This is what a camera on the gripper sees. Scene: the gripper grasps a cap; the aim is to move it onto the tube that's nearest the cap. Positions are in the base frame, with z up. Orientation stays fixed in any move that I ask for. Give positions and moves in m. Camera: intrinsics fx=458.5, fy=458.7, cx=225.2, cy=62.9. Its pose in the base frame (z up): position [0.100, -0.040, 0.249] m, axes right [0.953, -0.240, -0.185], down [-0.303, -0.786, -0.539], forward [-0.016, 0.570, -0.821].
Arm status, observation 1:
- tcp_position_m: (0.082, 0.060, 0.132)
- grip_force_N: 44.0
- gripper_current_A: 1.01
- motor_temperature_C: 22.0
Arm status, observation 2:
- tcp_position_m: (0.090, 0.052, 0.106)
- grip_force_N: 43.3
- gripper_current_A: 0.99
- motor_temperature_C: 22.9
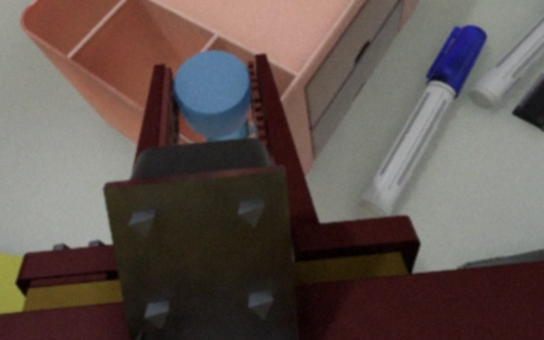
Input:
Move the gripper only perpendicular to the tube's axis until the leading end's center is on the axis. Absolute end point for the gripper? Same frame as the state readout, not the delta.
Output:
(0.090, 0.055, 0.106)

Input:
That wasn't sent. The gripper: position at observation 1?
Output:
(0.082, 0.060, 0.132)

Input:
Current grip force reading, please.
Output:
43.3 N
